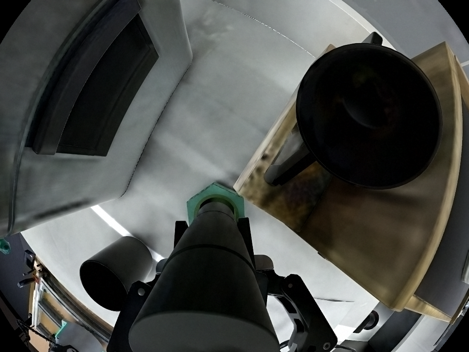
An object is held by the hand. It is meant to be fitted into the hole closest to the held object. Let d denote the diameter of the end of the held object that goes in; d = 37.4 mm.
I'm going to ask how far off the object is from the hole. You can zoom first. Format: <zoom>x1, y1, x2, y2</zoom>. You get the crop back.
<zoom>130, 180, 270, 320</zoom>
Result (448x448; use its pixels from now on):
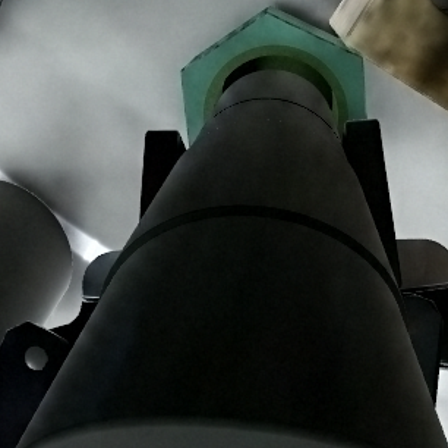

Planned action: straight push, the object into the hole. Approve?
Yes. It's lined up and straight, so push it straight in.
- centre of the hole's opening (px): (275, 116)
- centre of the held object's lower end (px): (272, 129)
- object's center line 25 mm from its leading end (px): (270, 151)
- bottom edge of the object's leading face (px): (274, 186)
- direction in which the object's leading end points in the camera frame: [-0.08, 0.00, 1.00]
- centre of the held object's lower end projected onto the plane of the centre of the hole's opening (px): (273, 119)
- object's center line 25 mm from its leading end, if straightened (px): (270, 154)
